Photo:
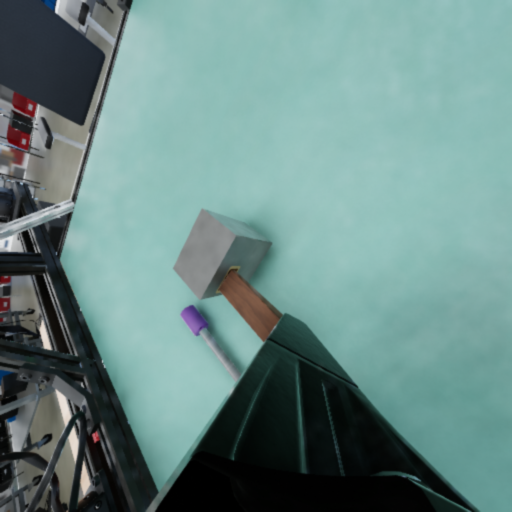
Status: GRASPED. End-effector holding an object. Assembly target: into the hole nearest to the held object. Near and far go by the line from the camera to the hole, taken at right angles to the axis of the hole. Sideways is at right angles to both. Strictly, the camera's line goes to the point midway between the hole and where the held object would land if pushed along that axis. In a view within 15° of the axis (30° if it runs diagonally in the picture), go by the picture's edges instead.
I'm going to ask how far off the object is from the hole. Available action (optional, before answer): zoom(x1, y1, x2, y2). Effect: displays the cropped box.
zoom(200, 240, 310, 350)
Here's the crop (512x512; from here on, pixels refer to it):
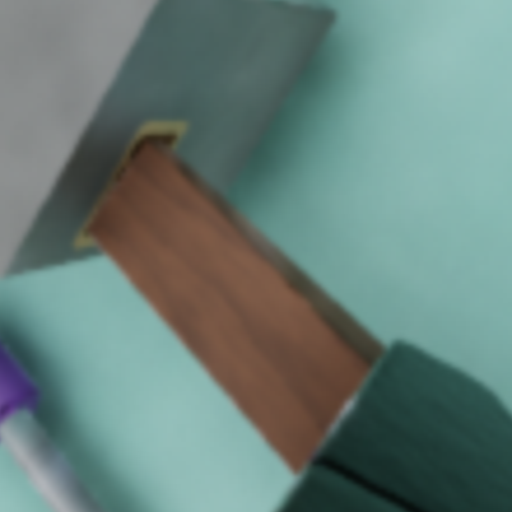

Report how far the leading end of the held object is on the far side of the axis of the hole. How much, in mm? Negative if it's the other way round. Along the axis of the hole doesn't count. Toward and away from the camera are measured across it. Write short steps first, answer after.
Leading end at (122, 184), hole at (131, 184)
Gap along the axis ≈ 1.8 mm
Pushed straight in, it lands at (113, 175)
Its miss has a component of 19.4 px closer to the camera
Scale that way ≈ 3.75 px/mm
Offset = 19.4 / 3.75 = 5.2 mm
Answer: -5.2

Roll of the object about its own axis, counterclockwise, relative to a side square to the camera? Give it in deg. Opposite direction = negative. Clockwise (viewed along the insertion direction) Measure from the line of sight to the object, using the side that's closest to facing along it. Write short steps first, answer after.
Across its leading end, its midline runs from (91, 229) to (153, 137)
Square to the camera, that would run from (78, 226) to (164, 143)
So it's rolled about 24° counterclockwise
Answer: 24

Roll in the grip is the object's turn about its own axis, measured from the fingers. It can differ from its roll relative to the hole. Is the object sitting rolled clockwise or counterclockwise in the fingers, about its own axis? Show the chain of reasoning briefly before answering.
Across its leading end, its midline runs from (91, 229) to (153, 137)
Square in the fingers, that would run from (98, 228) to (147, 137)
So it's rolled about 10° clockwise
Answer: Clockwise

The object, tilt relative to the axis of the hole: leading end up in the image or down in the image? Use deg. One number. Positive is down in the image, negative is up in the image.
-1

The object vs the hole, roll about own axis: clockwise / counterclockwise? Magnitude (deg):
Clockwise, 6 deg
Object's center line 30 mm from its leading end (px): (298, 365)
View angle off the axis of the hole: 63 deg
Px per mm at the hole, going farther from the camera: 3.6
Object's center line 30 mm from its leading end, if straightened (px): (303, 362)
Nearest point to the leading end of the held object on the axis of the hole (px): (140, 193)
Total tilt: 1 deg
